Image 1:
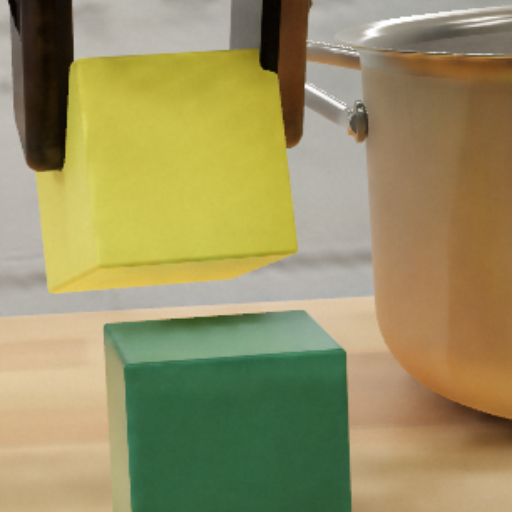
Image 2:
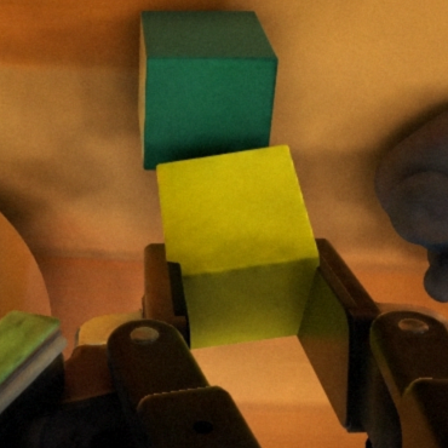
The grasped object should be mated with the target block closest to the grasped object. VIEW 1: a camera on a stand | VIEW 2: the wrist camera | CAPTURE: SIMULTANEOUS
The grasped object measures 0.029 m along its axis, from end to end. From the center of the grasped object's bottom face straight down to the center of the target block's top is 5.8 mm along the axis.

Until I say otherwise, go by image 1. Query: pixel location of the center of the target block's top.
(219, 335)

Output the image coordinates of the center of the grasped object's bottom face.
(169, 274)

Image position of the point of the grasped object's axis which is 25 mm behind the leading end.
(150, 102)

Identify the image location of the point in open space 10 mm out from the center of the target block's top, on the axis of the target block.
(216, 262)

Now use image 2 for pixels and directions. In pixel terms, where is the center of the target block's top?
(209, 116)

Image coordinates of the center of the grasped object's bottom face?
(226, 193)

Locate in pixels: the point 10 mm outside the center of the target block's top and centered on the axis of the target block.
(214, 139)

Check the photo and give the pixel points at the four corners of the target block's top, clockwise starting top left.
(145, 57), (280, 57), (267, 171), (142, 172)

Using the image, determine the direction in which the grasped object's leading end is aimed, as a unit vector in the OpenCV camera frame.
[-0.05, -0.67, 0.74]

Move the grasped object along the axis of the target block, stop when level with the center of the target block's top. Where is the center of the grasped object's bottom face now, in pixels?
(223, 179)

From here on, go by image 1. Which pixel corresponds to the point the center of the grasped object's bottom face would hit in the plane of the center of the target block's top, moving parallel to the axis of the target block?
(171, 314)

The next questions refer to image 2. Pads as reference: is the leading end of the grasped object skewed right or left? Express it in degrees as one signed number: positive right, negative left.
0

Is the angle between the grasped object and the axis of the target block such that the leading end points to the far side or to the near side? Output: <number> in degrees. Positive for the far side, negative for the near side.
-16

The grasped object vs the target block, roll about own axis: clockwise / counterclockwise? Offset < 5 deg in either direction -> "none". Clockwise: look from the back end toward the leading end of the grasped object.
counterclockwise

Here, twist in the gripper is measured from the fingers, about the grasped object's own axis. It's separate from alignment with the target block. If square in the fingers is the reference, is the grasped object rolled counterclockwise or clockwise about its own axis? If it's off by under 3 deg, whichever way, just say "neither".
counterclockwise

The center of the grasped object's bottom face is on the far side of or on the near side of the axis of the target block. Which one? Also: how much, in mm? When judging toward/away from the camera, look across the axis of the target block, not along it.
far side, 17.6 mm

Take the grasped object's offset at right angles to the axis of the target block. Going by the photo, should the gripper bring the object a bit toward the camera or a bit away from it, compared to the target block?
A bit toward the camera, 17.6 mm.

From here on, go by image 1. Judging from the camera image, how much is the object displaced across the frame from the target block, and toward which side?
6.5 mm toward the left
